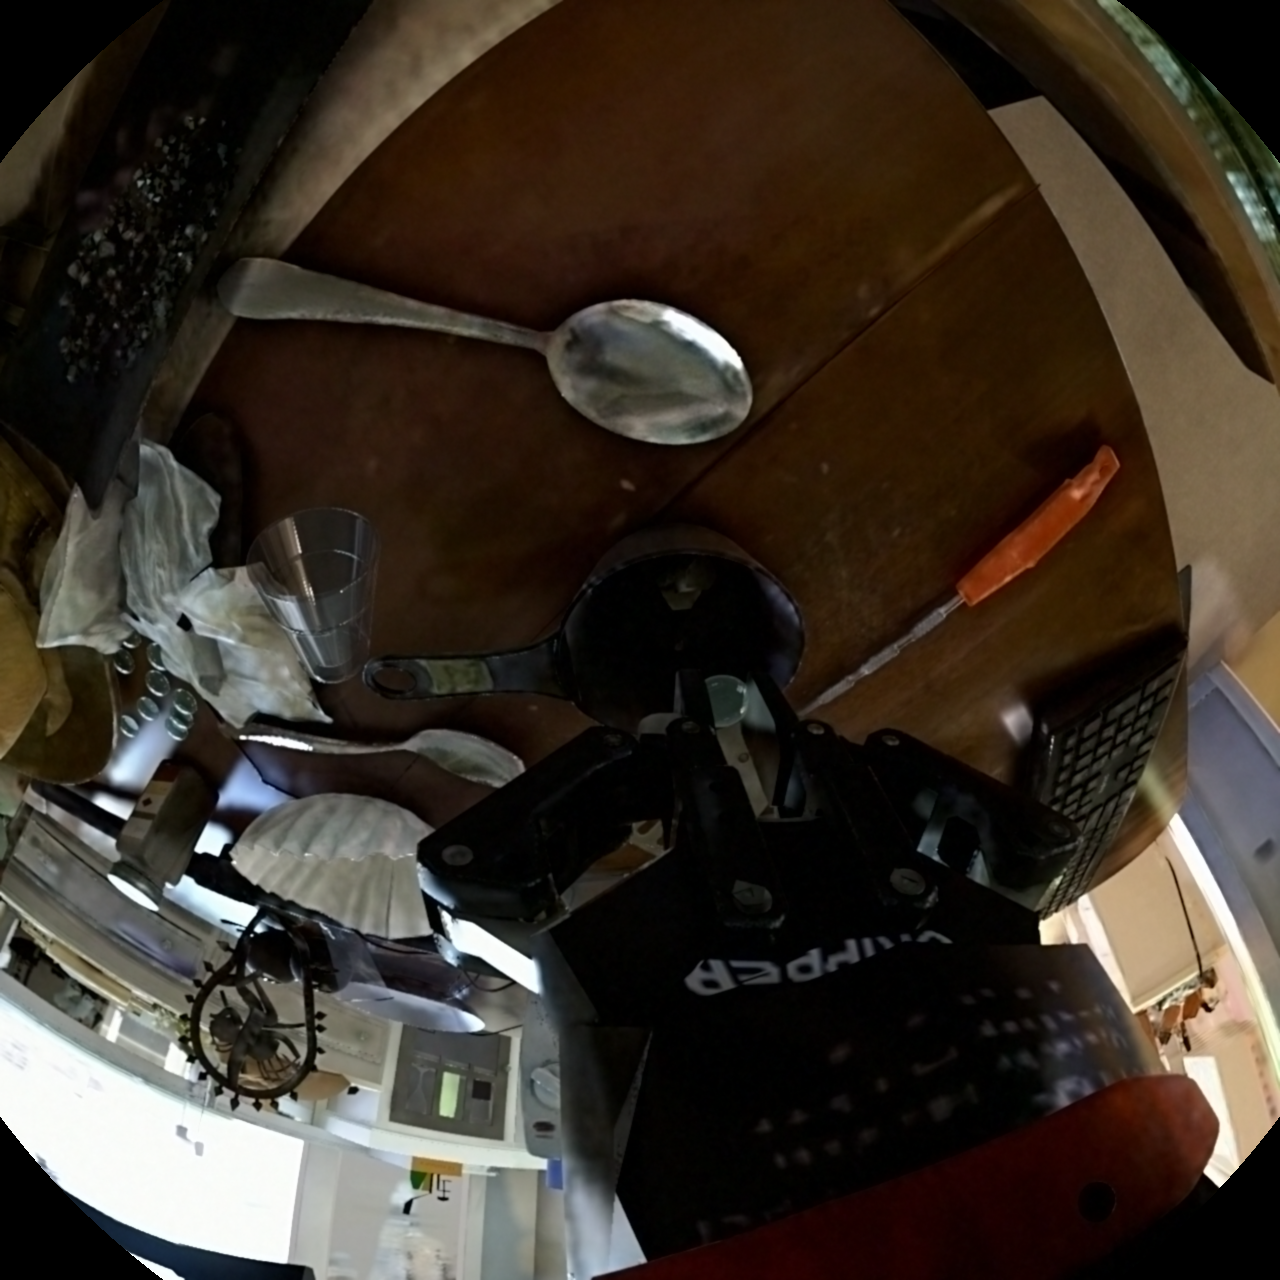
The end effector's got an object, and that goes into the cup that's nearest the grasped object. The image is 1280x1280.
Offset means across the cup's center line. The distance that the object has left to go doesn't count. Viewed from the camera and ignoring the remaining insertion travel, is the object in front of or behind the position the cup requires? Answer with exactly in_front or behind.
in_front
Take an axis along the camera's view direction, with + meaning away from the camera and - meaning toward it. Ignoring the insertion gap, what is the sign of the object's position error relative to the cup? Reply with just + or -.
-
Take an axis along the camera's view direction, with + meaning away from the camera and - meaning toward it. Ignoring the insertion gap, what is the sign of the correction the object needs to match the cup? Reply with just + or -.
+
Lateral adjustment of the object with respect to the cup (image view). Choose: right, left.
Left
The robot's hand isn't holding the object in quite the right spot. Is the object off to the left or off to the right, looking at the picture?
It's off to the right.
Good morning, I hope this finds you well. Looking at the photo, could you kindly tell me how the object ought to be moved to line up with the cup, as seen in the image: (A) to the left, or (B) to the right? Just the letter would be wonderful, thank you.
A
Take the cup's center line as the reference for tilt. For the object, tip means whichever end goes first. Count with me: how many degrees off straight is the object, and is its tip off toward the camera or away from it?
3.5 degrees, away from the camera.
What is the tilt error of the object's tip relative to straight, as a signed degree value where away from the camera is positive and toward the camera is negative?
+3.5°
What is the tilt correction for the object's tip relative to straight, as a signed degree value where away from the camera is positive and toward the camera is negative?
-3.5°
